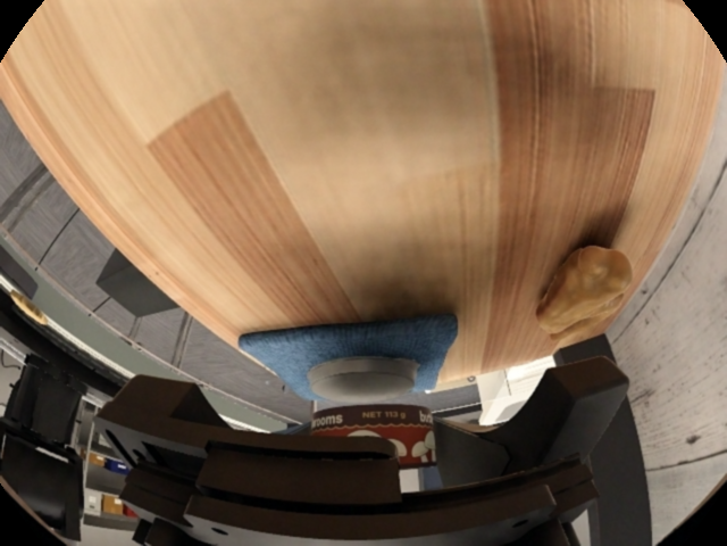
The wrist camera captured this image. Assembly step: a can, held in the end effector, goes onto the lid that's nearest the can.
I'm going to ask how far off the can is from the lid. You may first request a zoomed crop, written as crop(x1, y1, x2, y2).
crop(270, 310, 480, 520)
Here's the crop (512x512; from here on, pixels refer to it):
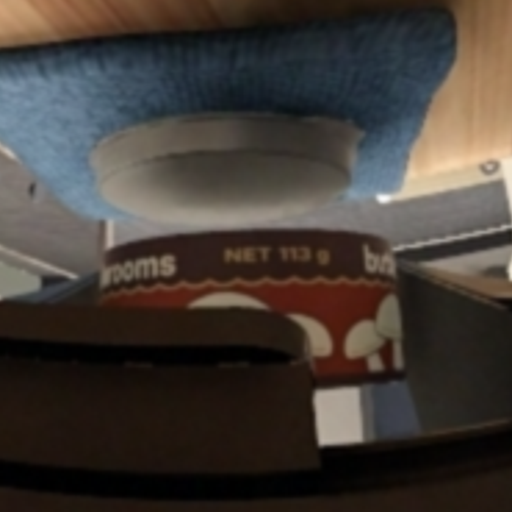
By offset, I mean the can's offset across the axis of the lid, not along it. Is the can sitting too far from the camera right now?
No
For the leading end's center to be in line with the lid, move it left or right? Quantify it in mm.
4.7 mm left
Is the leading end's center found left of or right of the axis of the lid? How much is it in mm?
4.7 mm right
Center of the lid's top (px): (224, 195)
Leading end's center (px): (247, 262)
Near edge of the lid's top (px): (220, 151)
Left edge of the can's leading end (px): (103, 262)
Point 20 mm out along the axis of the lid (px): (227, 274)
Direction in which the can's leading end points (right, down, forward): [-0.02, -0.77, 0.64]
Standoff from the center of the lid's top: 18.7 mm
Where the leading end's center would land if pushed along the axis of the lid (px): (243, 185)
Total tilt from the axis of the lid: 0.7°
